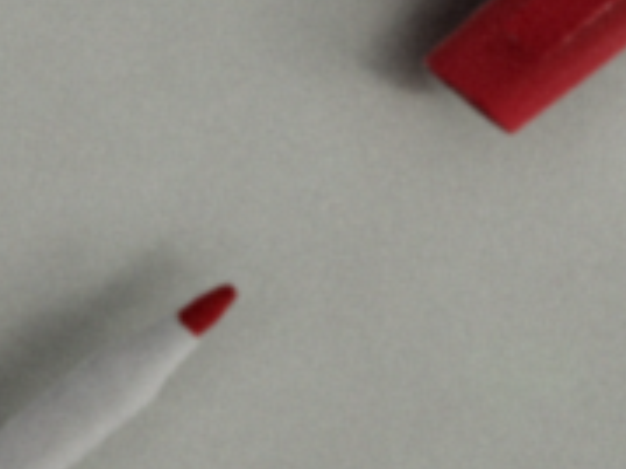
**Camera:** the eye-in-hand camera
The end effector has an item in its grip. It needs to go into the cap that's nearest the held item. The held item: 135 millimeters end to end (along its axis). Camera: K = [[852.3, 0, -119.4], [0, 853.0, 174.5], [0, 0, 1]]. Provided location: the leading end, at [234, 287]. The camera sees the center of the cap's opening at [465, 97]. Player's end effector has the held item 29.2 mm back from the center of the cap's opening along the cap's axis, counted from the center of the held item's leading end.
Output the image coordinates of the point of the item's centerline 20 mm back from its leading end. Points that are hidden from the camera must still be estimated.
[102, 393]

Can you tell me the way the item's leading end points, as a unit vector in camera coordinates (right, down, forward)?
[0.64, -0.68, -0.37]

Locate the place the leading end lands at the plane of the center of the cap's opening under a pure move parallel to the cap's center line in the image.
[465, 95]

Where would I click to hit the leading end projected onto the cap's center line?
[241, 283]

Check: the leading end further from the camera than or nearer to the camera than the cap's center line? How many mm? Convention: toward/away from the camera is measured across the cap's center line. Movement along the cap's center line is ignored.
Hard to tell from this view: somewhere between 21.0 mm nearer and 7.0 mm further. I'd look again from closer, or from another side.

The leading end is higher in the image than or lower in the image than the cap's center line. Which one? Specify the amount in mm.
Higher, 0.2 mm

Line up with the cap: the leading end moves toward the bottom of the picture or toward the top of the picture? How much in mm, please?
Down, 0.2 mm
